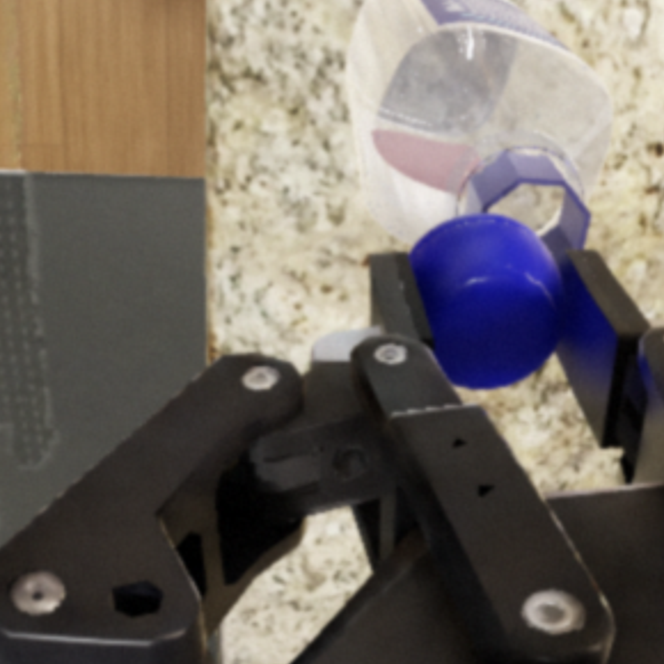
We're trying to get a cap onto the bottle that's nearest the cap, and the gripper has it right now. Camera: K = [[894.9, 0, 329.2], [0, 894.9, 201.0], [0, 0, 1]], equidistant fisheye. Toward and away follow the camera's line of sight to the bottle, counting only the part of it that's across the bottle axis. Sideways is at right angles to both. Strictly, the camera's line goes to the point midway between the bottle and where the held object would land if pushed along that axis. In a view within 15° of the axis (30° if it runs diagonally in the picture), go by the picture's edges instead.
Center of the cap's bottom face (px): (474, 277)
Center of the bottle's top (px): (533, 232)
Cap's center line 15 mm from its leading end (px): (487, 319)
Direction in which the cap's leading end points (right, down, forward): [-0.02, -0.46, 0.89]
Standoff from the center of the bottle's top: 14 mm
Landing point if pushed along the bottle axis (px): (463, 247)

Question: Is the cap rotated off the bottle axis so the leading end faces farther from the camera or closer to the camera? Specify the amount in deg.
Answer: 4 deg closer

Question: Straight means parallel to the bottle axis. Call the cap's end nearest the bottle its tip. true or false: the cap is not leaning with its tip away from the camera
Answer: true

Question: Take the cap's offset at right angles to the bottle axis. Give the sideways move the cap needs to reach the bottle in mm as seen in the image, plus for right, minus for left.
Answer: +15 mm
